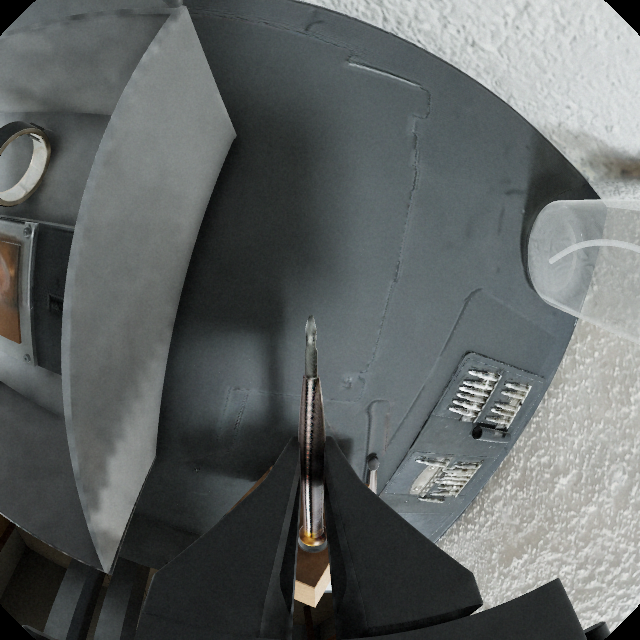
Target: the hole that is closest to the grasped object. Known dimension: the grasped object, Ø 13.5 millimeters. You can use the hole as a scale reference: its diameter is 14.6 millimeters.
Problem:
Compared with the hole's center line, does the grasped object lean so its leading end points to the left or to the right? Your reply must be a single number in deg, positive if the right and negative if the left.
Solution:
0
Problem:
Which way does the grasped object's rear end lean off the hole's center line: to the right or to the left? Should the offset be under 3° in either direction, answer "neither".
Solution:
neither
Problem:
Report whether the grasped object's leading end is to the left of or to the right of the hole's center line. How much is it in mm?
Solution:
Right, 0.2 mm
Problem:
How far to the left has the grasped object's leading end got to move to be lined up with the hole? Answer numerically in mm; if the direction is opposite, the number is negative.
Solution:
0.2
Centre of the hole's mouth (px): (313,539)
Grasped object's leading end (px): (313,536)
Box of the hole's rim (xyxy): [298, 528, 328, 551]
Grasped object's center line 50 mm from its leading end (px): (312,466)
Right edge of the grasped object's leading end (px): (327,536)
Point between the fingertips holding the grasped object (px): (312,447)
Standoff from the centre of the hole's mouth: 6.0 mm
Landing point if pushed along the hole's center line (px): (313,542)
